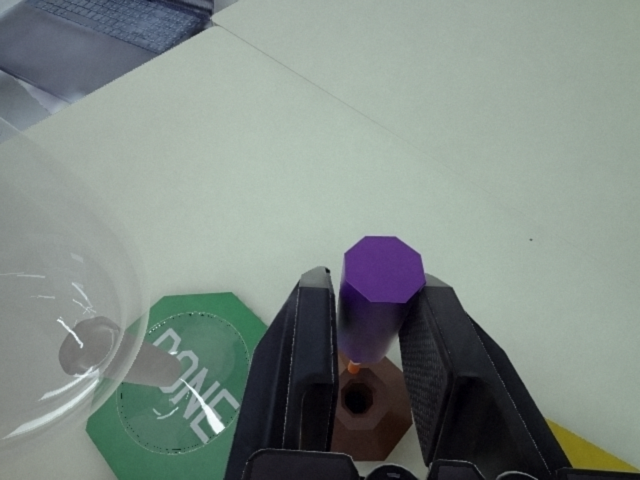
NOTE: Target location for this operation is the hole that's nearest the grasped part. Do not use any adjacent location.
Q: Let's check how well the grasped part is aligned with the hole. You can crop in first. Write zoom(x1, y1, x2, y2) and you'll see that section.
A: zoom(290, 290, 430, 430)
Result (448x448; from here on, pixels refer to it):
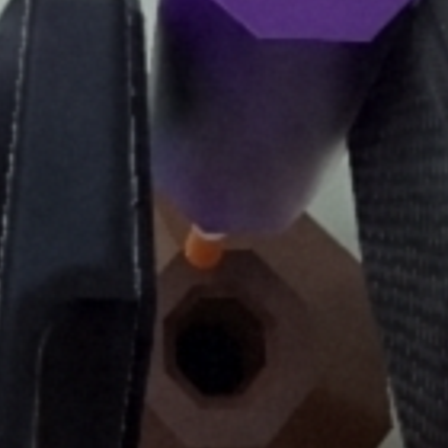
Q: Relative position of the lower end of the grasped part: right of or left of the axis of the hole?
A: Left
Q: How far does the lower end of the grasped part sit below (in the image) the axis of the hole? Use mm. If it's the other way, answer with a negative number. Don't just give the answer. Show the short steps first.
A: Leading end at (202, 254), hole at (220, 344)
Gap along the axis ≈ 2.1 mm
Pushed straight in, it lands at (201, 256)
Its miss has a component of 88.2 px up in the image
Scale that way ≈ 8.66 px/mm
Offset = 88.2 / 8.66 = 10.2 mm
Answer: -10.2
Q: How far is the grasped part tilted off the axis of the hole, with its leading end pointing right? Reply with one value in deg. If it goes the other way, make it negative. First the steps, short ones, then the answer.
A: Leading end at (202, 254)
50 mm back along its center line: (254, 82)
If it were straight, that would be at (227, 168)
The difference has a component of 32.3 px right
At about 11.48 px/mm, that's 32.3 / 11.48 = 2.8 mm
Its rear end leans asin(2.8 / 50) = 3° that way, so its leading end points left
Answer: -3
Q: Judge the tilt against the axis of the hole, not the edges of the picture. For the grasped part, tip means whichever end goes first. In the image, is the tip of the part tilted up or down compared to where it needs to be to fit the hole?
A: down
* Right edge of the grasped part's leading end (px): (219, 254)
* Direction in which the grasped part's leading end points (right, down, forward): [-0.02, 0.60, 0.80]
